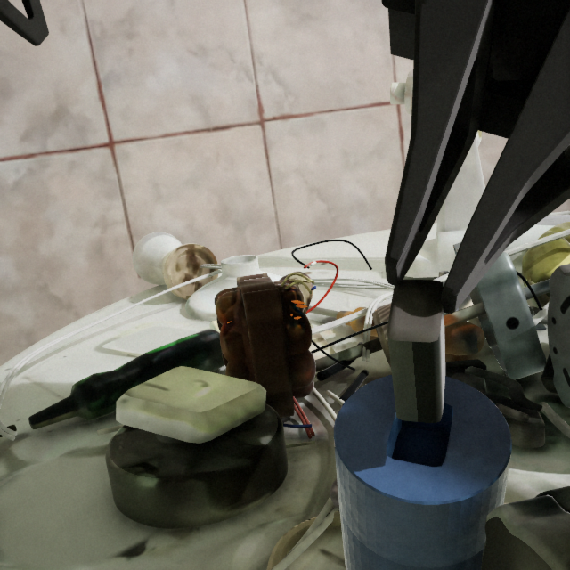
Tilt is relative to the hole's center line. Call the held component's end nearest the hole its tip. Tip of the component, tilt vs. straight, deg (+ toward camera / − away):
-9°
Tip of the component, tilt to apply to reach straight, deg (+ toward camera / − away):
9°
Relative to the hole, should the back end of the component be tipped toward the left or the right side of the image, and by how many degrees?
Toward the right side, 3 degrees
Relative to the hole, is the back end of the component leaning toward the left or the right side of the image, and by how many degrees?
Toward the left side, 3 degrees
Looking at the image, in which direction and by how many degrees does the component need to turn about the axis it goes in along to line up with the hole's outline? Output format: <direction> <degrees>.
clockwise 5
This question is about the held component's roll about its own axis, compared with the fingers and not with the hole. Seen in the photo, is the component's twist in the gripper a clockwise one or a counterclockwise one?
It's a counterclockwise twist.
